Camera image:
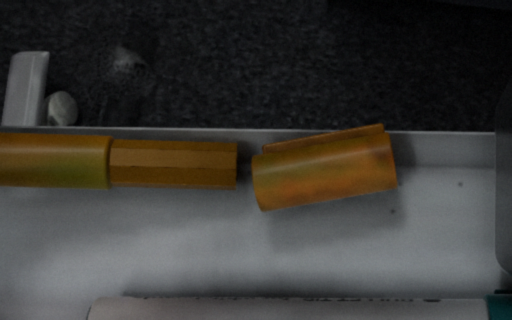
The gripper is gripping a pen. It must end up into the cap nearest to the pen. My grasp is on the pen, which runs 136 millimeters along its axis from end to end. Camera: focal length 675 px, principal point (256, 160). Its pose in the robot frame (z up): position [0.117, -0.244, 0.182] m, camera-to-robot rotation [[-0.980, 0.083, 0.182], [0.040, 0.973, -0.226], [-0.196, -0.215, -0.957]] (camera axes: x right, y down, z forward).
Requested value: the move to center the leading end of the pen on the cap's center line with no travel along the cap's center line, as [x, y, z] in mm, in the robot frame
[-0.6, 6.6, 2.7]

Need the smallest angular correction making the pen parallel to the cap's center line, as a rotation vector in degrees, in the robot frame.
[-1, 12, 9]

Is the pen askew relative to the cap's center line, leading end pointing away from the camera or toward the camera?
Away

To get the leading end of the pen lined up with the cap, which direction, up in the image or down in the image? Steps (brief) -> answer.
Leading end at (236, 166), cap at (257, 184)
Gap along the axis ≈ 6.0 mm
Pushed straight in, it lands at (256, 163)
Its miss has a component of 20.6 px up in the image
Scale that way ≈ 3.5 px/mm
Offset = 20.6 / 3.5 = 5.9 mm
Answer: Down

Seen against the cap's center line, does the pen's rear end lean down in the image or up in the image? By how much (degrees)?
11° up

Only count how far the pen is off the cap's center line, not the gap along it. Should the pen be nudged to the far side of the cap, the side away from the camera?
No

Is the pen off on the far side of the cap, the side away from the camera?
Yes

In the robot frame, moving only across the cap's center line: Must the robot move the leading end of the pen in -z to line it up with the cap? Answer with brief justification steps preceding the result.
Move down in the image ≈ 5.9 mm, along [-0.08, 0.97, -0.22]
Move away from the camera ≈ -4.1 mm, along [0.02, -0.22, -0.97]
z: 5.9 × -0.22 + -4.1 × -0.97 = 2.7 mm
Answer: No
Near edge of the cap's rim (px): (253, 185)
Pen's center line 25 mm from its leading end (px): (150, 164)
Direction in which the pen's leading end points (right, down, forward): [1.00, 0.03, 0.00]
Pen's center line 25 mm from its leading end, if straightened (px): (155, 180)
